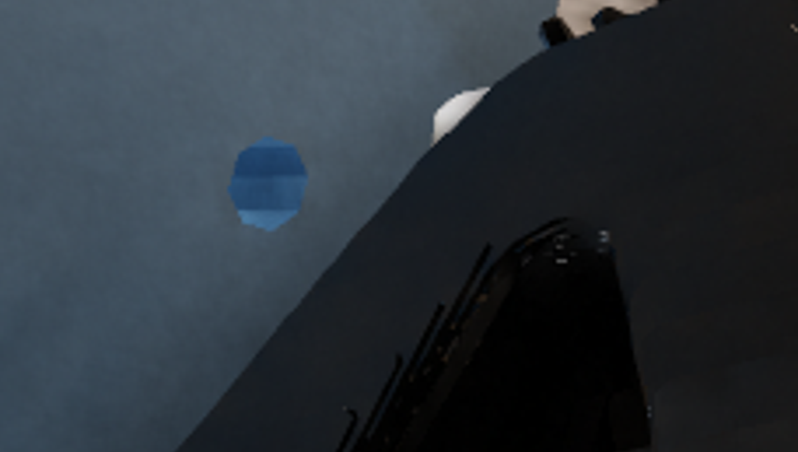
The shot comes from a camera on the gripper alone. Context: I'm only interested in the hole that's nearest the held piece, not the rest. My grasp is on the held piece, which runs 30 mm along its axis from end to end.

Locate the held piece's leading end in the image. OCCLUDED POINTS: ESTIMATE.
(458, 141)
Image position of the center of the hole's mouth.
(269, 183)
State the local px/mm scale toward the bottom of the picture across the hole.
17.4
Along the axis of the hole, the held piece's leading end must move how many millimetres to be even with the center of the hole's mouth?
16.8 mm
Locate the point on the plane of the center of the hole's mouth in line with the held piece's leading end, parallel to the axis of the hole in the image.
(259, 146)
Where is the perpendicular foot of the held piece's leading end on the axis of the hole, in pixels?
(468, 183)
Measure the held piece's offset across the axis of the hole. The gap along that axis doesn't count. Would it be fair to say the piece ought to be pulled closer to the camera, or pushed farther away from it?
pushed
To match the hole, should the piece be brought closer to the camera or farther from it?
Farther
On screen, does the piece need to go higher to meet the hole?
No
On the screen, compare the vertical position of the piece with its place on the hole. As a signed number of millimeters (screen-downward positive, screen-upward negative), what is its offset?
-2.1 mm
